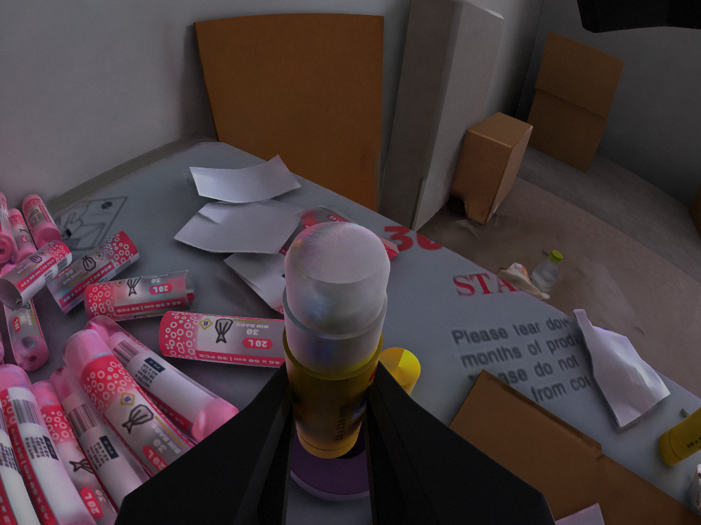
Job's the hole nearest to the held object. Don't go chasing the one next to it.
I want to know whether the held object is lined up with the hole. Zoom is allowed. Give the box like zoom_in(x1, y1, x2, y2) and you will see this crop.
zoom_in(170, 245, 450, 525)
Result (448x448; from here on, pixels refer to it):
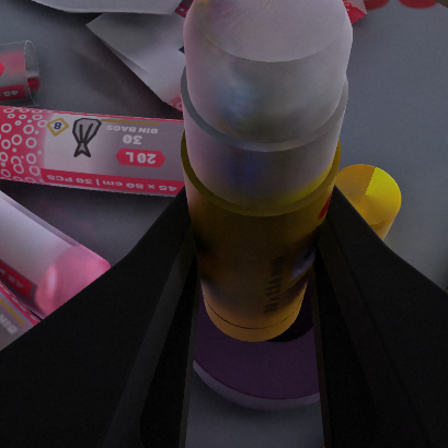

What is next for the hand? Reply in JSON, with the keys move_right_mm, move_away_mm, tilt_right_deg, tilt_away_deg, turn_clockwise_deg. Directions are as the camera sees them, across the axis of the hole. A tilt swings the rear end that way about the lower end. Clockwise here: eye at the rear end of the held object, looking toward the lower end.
{"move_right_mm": 6.9, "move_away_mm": 8.6, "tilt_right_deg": 1, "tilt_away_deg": -1, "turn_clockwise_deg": 0}

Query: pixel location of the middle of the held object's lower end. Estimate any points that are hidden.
[252, 297]

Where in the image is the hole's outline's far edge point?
[283, 261]

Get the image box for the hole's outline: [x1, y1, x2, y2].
[233, 261, 321, 341]

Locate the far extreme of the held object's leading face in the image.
[260, 254]

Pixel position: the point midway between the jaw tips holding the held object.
[256, 200]

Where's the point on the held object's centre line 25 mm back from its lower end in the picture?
[254, 258]

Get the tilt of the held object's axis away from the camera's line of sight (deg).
20

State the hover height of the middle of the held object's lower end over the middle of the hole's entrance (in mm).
25

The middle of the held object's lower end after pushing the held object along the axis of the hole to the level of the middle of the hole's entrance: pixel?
[250, 323]

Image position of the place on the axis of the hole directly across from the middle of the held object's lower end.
[284, 271]
